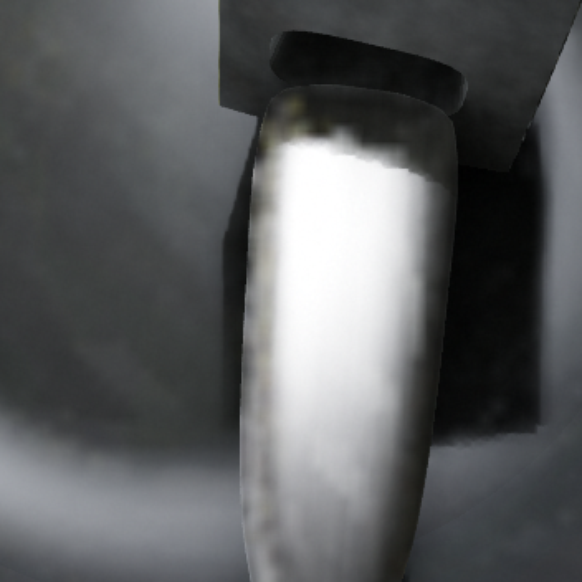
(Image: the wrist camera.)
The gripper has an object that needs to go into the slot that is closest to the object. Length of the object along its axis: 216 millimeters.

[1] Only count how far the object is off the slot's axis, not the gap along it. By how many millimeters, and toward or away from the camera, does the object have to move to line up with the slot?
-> 2.3 mm toward the camera.
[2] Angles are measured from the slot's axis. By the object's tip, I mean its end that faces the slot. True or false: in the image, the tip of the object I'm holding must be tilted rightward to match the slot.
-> True
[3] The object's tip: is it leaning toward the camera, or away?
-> toward
